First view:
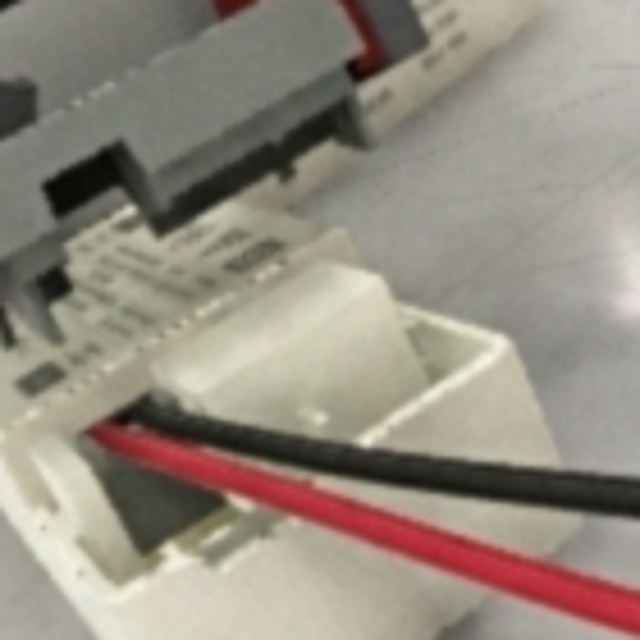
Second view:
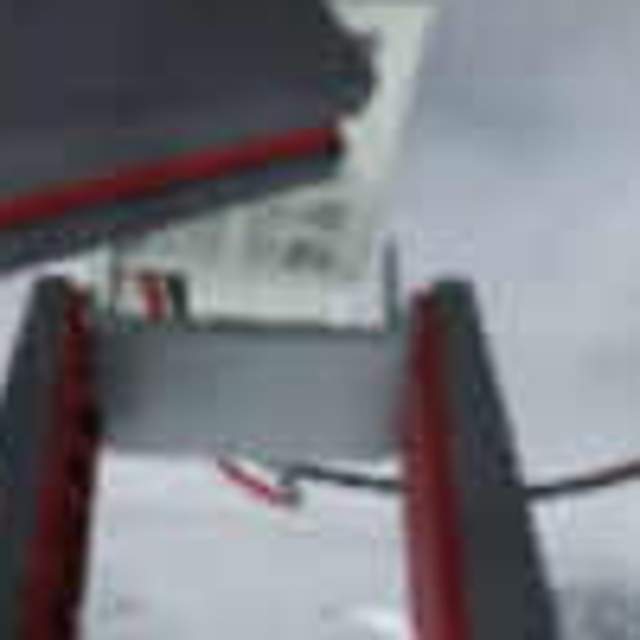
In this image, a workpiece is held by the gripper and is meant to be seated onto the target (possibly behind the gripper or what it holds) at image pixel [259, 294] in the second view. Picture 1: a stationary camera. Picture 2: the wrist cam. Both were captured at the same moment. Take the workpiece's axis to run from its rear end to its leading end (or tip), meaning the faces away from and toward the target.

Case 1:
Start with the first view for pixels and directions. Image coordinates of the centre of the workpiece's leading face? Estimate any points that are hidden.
(188, 256)
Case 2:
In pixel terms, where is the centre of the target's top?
(264, 322)
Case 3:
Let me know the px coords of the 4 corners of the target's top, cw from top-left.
(146, 366), (324, 257), (387, 275), (194, 395)
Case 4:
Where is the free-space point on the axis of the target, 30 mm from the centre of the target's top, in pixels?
(114, 20)
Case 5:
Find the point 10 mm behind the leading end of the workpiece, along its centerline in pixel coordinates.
(135, 163)
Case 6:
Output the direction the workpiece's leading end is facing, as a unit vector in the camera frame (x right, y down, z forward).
[0.49, 0.87, 0.07]
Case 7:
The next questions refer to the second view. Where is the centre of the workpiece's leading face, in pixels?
(254, 296)
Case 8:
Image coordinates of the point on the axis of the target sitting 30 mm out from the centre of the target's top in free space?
(249, 488)
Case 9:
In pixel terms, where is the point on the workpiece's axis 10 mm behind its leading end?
(252, 353)
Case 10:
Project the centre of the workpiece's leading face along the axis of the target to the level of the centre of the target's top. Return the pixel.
(255, 257)
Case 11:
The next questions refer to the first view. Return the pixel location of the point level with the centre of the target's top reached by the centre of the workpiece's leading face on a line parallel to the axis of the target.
(216, 313)
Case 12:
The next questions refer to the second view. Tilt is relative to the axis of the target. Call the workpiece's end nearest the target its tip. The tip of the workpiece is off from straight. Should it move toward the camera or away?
toward
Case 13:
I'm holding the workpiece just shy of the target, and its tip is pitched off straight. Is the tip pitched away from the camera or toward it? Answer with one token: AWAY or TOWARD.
AWAY
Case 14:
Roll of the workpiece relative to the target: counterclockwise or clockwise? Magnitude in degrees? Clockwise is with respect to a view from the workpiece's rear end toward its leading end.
4° counterclockwise
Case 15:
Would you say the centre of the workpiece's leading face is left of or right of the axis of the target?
Left
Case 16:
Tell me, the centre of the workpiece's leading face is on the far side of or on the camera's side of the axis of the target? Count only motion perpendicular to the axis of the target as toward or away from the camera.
Camera's side
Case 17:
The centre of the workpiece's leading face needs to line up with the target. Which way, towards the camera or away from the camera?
Away
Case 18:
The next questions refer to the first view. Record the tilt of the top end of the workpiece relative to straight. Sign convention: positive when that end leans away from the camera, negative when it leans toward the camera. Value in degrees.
10°
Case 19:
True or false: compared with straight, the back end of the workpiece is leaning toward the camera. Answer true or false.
false
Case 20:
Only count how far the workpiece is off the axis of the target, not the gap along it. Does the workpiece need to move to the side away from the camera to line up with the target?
No
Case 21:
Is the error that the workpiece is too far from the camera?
Yes
